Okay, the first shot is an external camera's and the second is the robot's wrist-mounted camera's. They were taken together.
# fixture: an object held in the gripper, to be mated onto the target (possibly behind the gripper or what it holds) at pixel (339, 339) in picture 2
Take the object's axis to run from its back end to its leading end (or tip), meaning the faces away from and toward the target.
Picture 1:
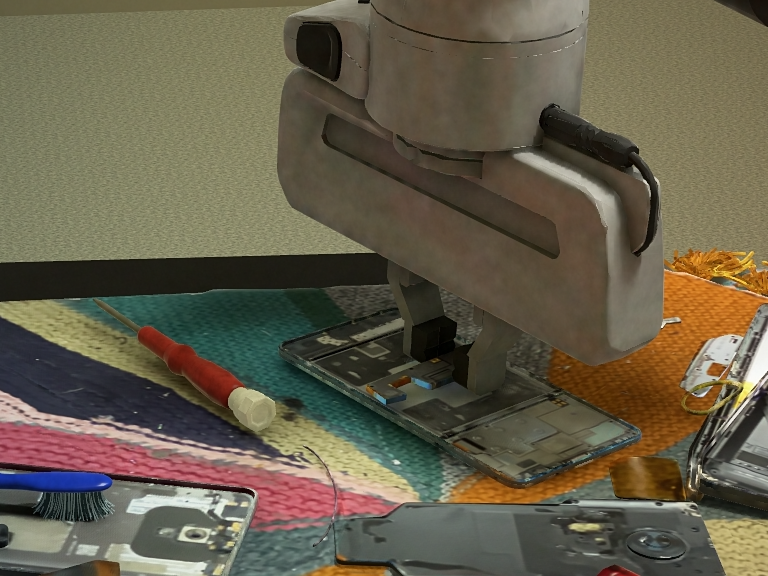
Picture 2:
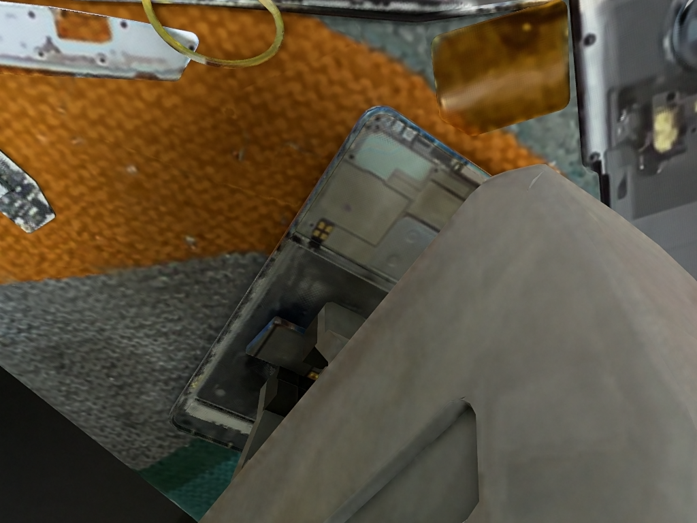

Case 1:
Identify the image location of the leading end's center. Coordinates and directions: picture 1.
(433, 376)
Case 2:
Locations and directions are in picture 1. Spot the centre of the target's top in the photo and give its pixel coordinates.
(455, 387)
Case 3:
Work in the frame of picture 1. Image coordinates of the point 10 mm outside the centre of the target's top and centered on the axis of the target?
(457, 366)
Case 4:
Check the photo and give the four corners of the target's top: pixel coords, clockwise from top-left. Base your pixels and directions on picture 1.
(271, 344), (401, 302), (649, 433), (517, 485)
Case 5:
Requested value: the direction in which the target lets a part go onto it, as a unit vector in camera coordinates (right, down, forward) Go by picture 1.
[-0.06, 0.91, 0.42]
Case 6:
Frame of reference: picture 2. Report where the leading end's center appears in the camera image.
(338, 366)
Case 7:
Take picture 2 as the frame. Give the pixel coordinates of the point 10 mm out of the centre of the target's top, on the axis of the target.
(340, 358)
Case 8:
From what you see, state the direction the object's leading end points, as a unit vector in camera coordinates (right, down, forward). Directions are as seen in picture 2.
[-0.05, -0.54, 0.84]
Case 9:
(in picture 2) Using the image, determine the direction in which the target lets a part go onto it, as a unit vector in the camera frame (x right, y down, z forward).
[-0.03, -0.53, 0.85]
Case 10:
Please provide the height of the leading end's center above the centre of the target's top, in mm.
3 mm
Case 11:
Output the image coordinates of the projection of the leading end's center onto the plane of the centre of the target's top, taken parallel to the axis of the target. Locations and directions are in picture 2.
(338, 360)
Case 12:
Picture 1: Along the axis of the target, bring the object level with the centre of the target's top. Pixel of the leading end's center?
(432, 383)
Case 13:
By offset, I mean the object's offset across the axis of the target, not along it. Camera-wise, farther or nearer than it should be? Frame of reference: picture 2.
Farther
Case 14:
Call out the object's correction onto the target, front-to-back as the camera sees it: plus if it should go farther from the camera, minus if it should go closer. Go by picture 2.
-10 mm
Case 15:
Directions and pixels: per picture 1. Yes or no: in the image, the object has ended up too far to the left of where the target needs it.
Yes
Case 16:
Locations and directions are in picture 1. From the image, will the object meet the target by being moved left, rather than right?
No
